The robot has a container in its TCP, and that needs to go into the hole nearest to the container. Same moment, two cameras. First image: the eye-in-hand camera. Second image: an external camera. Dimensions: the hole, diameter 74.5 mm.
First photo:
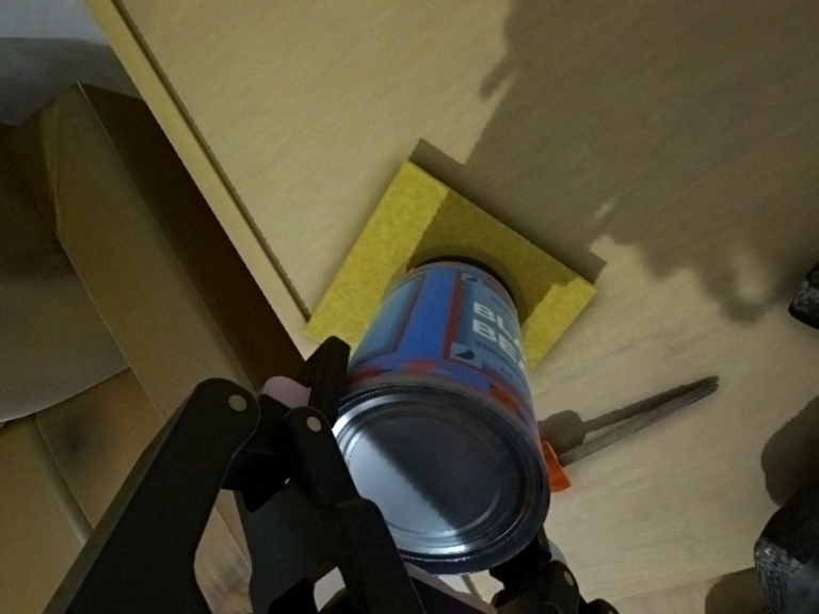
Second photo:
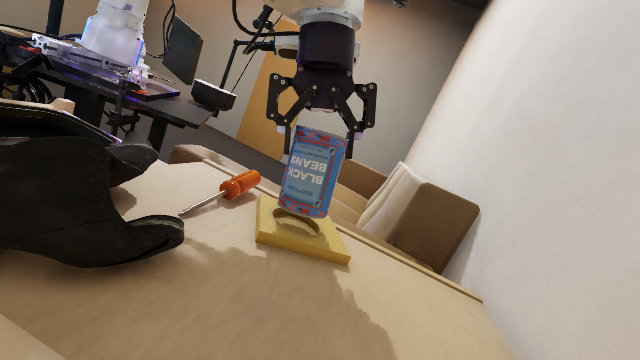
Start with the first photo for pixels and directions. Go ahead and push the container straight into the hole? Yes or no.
No. Tilt the container's back end 4.9° to the left and 8.7° nearer to the camera, pivoting on its leading end. Then push it straight in.
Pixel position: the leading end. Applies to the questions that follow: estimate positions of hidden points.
(448, 326)
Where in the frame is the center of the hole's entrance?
(451, 318)
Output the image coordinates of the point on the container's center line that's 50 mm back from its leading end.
(439, 376)
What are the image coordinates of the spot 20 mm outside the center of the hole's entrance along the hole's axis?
(448, 327)
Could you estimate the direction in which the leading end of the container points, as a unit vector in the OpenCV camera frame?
[0.16, -0.38, 0.91]
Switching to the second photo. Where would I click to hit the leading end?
(301, 209)
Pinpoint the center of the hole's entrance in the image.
(296, 220)
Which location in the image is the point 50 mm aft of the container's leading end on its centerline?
(310, 176)
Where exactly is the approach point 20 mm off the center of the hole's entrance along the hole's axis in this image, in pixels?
(301, 208)
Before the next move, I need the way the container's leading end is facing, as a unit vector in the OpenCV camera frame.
[-0.26, 0.96, 0.13]
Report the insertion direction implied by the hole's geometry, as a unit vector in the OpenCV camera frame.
[-0.40, 0.89, 0.21]
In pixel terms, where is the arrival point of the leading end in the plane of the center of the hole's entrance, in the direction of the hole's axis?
(296, 220)
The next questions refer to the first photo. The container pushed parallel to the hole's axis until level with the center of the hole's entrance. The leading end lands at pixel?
(451, 318)
